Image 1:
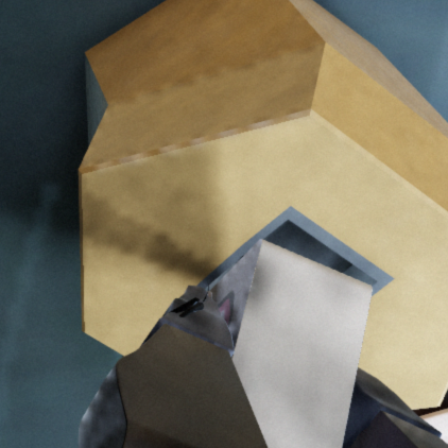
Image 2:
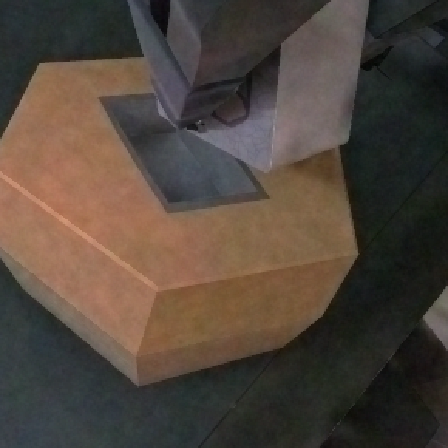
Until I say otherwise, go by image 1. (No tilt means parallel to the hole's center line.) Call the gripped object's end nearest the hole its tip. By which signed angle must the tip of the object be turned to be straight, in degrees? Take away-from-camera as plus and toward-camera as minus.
+16°

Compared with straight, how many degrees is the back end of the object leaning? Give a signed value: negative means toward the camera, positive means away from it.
+16°

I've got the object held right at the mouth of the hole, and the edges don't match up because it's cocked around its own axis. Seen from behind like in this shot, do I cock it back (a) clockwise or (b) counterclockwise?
a

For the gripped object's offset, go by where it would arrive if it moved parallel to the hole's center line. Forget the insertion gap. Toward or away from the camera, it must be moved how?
Away from the camera

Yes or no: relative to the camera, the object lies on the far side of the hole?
No

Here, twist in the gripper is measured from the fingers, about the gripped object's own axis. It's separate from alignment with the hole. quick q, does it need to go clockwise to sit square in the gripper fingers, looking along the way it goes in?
yes

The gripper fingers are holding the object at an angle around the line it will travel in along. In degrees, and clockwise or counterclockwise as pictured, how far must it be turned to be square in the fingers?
7 degrees, clockwise

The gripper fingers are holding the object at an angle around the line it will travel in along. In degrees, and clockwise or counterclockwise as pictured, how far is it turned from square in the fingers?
7 degrees, counterclockwise
